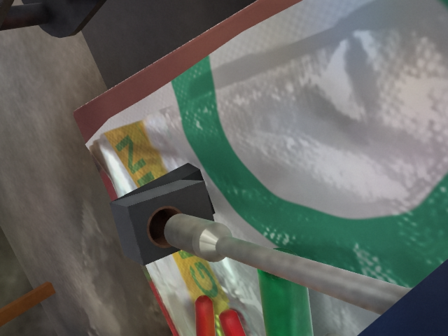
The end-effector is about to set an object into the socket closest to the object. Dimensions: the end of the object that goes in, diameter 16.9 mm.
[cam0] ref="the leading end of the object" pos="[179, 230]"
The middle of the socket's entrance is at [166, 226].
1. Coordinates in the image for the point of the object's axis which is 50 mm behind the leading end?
[232, 249]
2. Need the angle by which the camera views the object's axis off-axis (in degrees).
26°
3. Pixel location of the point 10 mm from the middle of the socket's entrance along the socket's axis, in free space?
[174, 229]
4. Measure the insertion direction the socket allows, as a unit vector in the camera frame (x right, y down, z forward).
[-0.52, 0.01, 0.85]
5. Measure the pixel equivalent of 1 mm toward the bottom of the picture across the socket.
1.9
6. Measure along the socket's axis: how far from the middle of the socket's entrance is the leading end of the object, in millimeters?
21.8 mm
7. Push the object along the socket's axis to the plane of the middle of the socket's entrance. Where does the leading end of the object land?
[162, 225]
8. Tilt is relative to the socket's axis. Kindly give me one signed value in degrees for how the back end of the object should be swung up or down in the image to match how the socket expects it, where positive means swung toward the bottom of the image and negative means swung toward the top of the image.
-2°
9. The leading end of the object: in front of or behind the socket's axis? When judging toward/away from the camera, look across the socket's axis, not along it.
in front
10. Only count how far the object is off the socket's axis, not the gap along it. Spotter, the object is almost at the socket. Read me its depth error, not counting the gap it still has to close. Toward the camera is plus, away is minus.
+2.9 mm
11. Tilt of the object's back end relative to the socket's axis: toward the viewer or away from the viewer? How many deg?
0°
